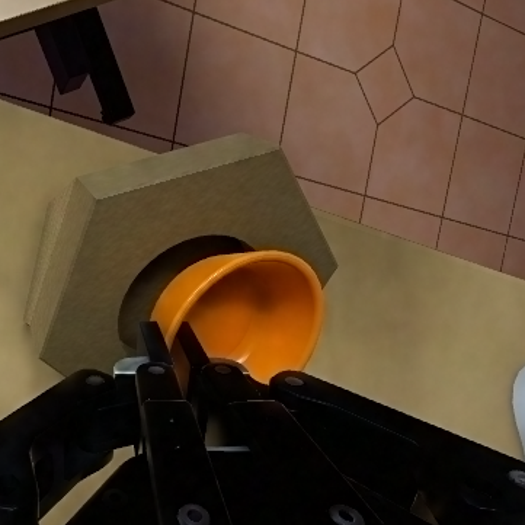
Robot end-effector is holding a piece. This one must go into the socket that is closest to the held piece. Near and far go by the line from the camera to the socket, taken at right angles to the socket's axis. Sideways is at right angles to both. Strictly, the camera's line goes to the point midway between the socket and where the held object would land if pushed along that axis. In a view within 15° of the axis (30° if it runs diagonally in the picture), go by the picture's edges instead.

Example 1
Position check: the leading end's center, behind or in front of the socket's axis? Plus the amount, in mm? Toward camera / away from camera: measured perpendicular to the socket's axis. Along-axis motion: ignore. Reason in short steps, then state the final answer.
Leading end at (205, 320), socket at (194, 311)
Gap along the axis ≈ 6.2 mm
Pushed straight in, it lands at (199, 313)
Its miss has a component of 4.8 px away from the viewer
Scale that way ≈ 1.61 px/mm
Offset = 4.8 / 1.61 = 3.0 mm
Answer: 3.0 mm behind

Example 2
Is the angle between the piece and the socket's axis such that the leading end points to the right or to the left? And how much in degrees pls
10 degrees left

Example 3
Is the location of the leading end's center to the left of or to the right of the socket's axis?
Right
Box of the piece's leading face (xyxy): [146, 255, 260, 378]
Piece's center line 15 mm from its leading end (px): (226, 334)
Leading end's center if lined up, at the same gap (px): (200, 318)
